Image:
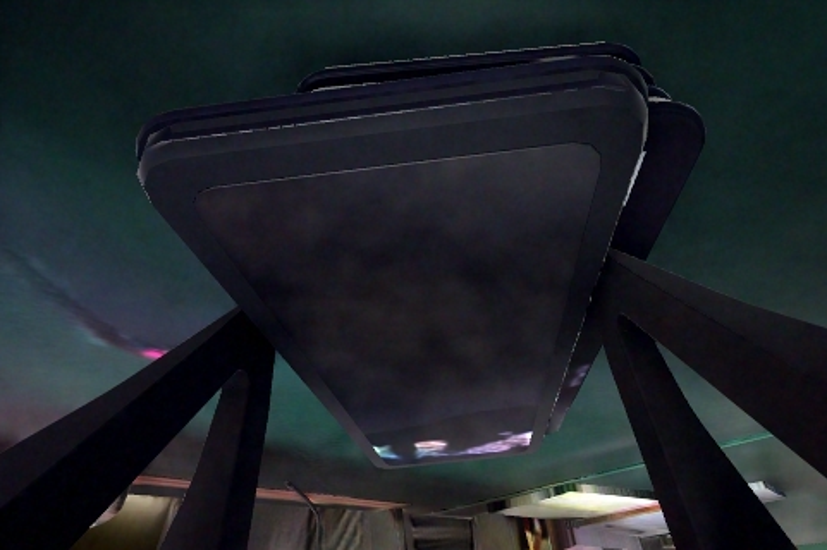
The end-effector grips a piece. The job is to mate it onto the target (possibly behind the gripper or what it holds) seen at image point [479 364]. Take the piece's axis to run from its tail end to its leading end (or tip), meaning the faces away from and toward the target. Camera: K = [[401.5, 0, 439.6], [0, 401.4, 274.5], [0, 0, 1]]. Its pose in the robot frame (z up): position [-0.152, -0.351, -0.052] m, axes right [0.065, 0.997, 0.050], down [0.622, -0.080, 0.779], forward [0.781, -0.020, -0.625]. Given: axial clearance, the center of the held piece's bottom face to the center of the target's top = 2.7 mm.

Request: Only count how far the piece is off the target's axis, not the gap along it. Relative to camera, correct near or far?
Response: Far
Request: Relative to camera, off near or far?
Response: Near
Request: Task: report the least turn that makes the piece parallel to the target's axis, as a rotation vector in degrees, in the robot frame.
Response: [1, 0, 0]
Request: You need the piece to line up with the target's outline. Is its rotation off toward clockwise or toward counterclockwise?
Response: It's off toward counterclockwise.
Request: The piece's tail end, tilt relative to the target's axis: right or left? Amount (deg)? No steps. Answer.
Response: 1° right
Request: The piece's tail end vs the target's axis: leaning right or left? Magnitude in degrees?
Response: 1° right
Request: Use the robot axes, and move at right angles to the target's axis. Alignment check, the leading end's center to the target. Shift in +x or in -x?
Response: +x
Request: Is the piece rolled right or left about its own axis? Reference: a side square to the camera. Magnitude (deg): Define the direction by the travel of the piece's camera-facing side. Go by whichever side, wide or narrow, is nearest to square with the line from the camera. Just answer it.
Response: 3° left
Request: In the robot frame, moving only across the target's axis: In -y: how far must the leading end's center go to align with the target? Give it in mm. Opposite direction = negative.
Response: -13
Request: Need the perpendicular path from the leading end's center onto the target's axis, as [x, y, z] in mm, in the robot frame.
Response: [9.6, 12.7, 0.0]
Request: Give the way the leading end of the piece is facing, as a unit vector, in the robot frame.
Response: [0.01, -0.02, -1.00]
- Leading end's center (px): (439, 361)
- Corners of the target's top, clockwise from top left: (243, 143), (734, 100), (557, 436), (399, 447)
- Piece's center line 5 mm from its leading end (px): (440, 377)
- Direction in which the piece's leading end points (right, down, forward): [-0.07, -0.77, 0.63]
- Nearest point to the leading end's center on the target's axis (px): (480, 372)
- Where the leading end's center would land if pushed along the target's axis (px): (438, 353)
